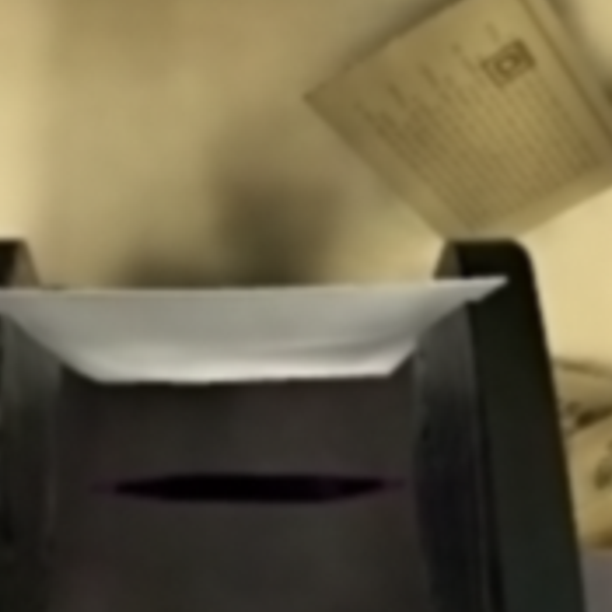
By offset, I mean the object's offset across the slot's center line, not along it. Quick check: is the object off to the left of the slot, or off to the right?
It's off to the left.
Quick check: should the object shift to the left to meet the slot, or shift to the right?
It should shift to the right.
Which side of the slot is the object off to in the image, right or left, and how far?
Left, 4 mm
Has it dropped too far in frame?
No
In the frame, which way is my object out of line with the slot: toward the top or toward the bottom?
top
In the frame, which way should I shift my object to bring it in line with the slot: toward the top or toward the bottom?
bottom
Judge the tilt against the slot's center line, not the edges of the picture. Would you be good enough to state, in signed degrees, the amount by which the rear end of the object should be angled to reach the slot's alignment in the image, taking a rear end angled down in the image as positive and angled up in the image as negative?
-9°
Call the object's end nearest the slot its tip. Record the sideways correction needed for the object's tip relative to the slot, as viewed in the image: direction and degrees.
Left, 15°
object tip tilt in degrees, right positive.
15
